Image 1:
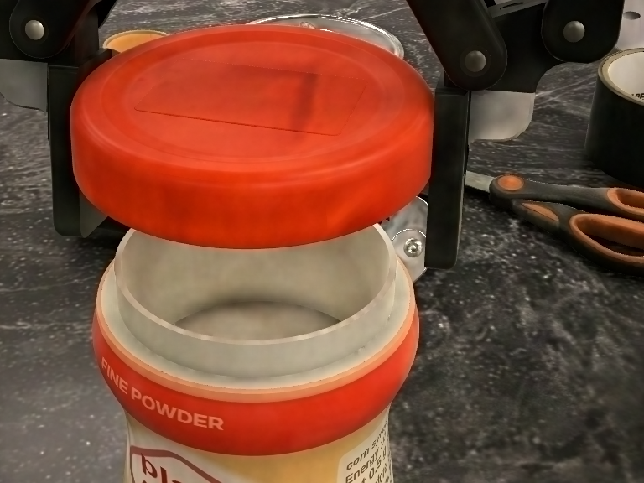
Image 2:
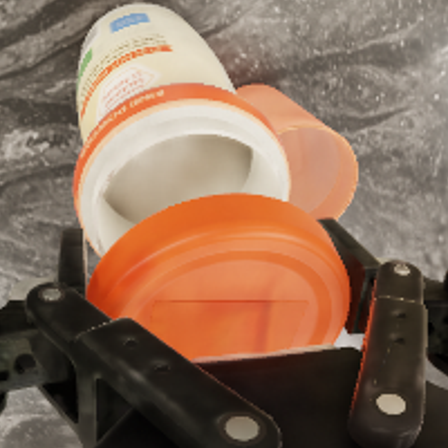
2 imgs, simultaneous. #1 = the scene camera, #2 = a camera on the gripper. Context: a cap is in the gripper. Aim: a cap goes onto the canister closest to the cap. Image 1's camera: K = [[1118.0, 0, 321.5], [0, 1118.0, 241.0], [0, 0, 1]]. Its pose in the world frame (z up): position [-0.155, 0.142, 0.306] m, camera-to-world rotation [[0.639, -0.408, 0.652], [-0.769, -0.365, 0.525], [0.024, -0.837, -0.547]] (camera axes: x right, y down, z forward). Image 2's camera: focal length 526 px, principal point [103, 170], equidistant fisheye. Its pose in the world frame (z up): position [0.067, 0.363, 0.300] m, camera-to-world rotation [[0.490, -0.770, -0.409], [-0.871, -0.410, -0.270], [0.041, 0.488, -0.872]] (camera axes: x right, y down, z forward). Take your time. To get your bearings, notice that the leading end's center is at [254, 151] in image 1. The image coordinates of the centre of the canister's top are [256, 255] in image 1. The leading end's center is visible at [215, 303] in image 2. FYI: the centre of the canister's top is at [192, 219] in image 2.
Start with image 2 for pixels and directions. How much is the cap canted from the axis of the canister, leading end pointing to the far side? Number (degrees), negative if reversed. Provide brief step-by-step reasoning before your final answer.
If it were straight, the cap would be seen about 46° from end-on
It's seen about 45° from end-on
Its back end leans 46 - 45 = 1° to the near side, so its leading end points to the far side
So: 1
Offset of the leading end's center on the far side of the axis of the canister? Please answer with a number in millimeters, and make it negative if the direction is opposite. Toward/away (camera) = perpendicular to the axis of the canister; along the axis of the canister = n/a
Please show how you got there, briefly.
Image 2: leading end at [215, 303], canister at [192, 219]
Image 1: leading end at [254, 151], canister at [256, 255]
Let g be the gap along the axis, d the offset away from image 2's camera, and s the offset to the right in image 2
s ≈ -0.9 mm
In image 2 it looks 25.0 mm out along the axis: 0.6 g + 0.8 d = 25.0
In image 1 it looks 21.4 mm out along the axis: 0.83 g - 0.55 d + 0.06 s = 21.4
Solving: g = 31.1 mm, d = 7.9 mm
So: 7.9
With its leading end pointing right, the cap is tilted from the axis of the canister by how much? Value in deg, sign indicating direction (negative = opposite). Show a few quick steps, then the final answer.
Leading end at [215, 303]
10 mm back along its center line: [222, 328]
If it were straight, that would be at [222, 328]
The difference has a component of 0.4 px left
At about 3.7 px/mm, that's 0.4 / 3.7 = 0.1 mm
Its back end leans asin(0.1 / 10) = 1° that way, so its leading end points right
So: 1
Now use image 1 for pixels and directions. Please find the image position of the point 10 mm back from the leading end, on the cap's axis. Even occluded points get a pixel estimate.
[253, 108]
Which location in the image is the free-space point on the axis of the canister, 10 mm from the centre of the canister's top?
[255, 218]
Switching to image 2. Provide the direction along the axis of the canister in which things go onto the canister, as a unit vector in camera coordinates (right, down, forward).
[-0.04, -0.49, 0.87]
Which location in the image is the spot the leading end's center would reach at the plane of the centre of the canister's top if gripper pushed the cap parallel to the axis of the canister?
[195, 238]
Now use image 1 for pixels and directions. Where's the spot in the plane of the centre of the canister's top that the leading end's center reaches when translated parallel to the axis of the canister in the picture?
[256, 275]
